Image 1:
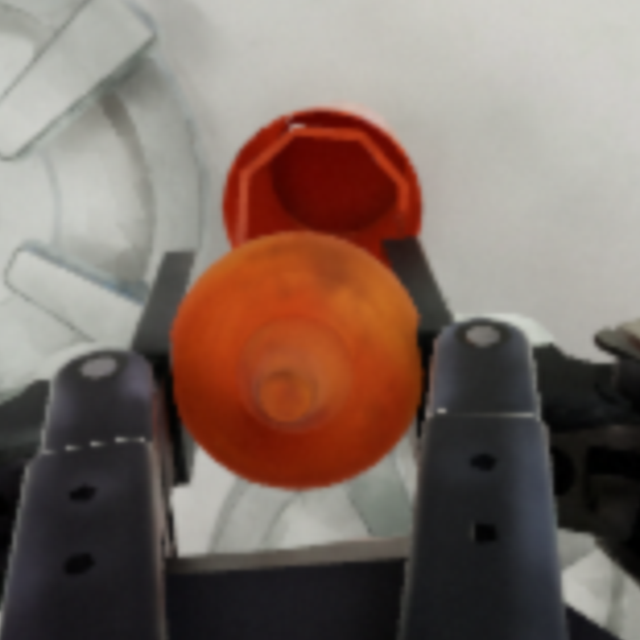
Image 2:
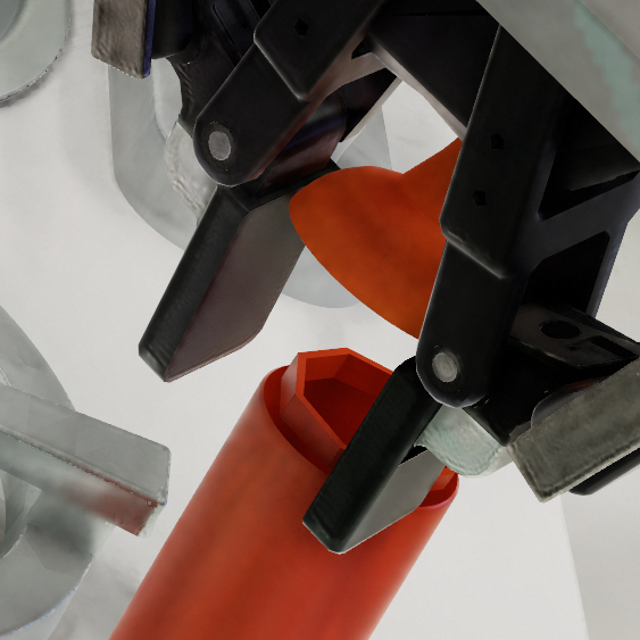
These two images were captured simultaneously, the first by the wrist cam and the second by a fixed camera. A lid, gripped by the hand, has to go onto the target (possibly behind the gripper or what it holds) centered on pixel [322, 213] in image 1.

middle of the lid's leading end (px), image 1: (297, 360)
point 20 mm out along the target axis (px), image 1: (325, 232)
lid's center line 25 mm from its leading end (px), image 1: (298, 390)
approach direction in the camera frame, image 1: [-0.03, -0.19, 0.98]
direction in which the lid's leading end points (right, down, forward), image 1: [-0.04, -0.02, 1.00]
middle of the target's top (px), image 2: (376, 413)
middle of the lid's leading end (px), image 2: (385, 276)
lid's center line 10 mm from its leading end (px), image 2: (427, 225)
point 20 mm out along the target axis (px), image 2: (444, 316)
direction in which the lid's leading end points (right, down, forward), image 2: [-0.61, 0.73, 0.30]
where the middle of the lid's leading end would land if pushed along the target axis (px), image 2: (293, 409)
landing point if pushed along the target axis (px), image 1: (298, 312)

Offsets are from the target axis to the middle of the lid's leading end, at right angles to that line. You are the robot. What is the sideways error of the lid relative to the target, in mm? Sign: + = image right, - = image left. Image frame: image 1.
-4.0 mm

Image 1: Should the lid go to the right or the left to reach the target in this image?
The right

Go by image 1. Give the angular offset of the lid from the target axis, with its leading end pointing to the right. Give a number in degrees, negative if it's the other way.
-1

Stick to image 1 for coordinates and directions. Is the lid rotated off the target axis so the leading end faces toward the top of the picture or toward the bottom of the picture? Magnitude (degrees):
down, 10°

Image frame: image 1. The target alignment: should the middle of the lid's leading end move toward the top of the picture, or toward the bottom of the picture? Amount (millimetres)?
up, 16.6 mm

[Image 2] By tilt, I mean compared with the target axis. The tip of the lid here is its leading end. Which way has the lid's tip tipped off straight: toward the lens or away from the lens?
Toward the lens, by 9°.

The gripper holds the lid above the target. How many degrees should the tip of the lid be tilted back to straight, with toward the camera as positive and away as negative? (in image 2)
-9°
